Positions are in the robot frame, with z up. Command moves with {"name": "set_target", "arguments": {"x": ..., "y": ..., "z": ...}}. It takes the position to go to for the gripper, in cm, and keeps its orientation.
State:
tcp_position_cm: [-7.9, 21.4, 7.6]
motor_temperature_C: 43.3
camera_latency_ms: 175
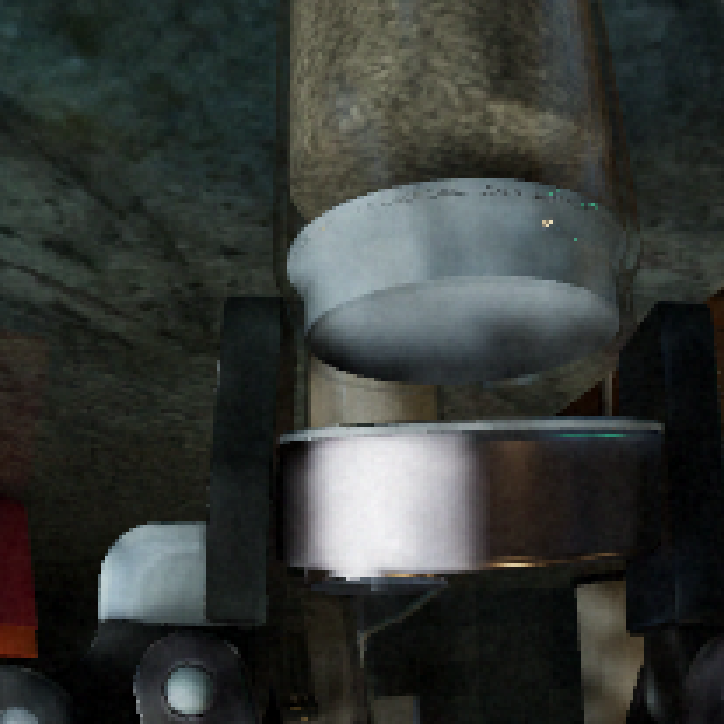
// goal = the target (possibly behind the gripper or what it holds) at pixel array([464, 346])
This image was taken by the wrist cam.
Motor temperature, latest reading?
43.3 C
